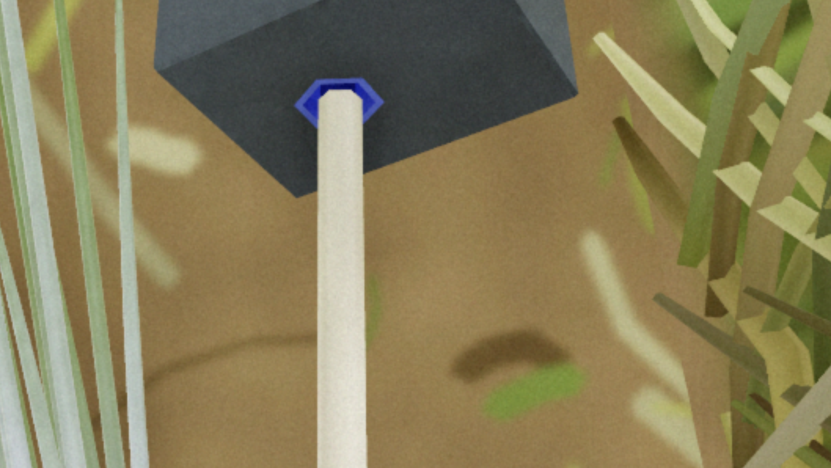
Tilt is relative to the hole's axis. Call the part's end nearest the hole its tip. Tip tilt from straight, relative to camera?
10° toward the camera.
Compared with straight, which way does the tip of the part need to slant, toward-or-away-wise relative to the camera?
Away from the camera
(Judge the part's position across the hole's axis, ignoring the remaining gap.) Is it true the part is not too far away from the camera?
Yes
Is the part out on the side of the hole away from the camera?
No
